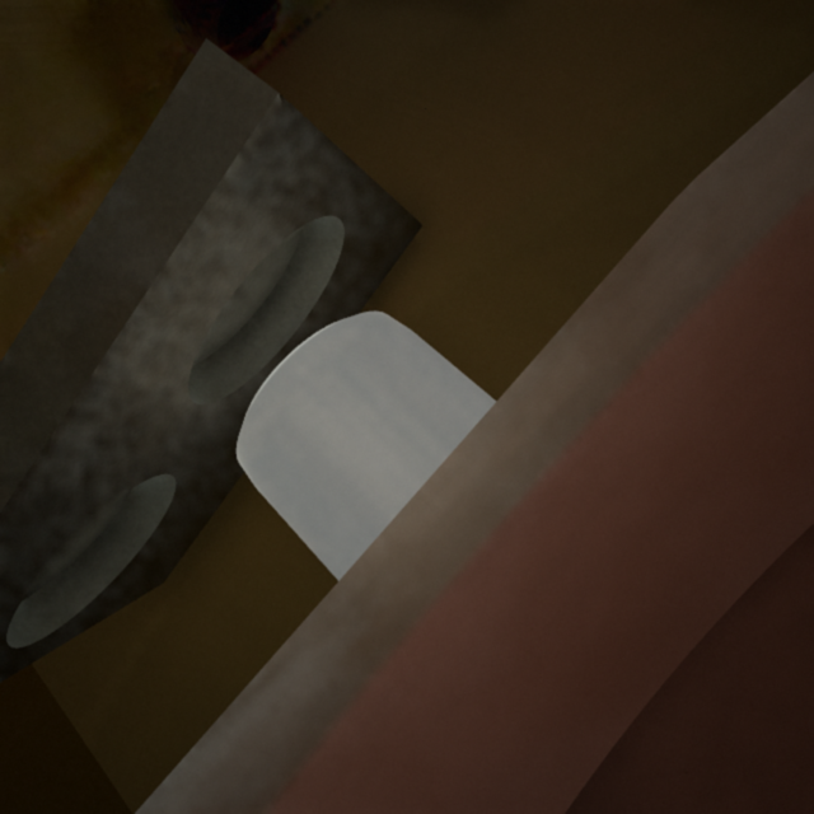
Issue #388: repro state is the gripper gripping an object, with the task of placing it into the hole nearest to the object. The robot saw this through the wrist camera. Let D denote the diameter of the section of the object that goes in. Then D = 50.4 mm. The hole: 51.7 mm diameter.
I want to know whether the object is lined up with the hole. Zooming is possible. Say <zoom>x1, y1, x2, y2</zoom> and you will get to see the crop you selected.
<zoom>110, 160, 490, 540</zoom>
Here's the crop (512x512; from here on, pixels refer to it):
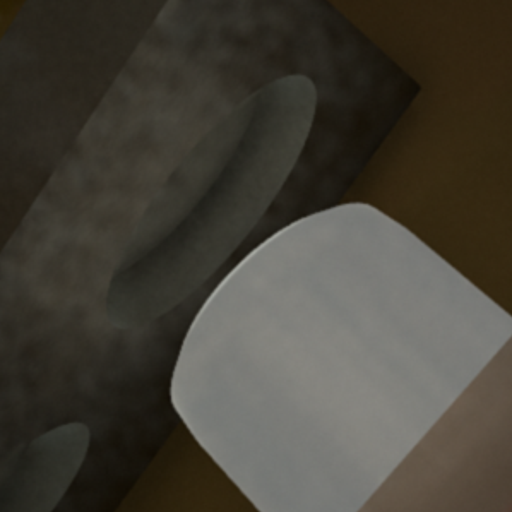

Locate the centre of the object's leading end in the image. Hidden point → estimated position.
(271, 303)

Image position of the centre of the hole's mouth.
(217, 206)

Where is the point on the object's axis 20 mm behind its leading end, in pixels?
(350, 379)

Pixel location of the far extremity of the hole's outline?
(248, 234)

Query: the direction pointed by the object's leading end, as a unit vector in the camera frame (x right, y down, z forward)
[-0.70, -0.65, 0.30]

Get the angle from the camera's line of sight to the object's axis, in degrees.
67

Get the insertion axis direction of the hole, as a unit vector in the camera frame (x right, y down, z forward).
[-0.78, -0.61, 0.10]

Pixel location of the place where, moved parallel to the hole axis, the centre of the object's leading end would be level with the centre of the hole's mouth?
(204, 249)

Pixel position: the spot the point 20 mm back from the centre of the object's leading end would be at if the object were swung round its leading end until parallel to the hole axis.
(361, 374)

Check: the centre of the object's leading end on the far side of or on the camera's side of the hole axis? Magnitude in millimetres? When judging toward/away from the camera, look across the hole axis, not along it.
9.8 mm to the far side

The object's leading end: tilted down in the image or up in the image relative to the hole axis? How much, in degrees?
5 degrees up

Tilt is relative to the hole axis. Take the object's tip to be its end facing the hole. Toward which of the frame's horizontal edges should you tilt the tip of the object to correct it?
Toward the bottom edge

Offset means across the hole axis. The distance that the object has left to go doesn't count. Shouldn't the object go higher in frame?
Yes

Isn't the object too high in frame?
No

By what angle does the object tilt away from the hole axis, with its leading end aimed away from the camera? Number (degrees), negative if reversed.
12

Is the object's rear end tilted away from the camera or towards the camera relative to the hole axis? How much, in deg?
12 degrees towards
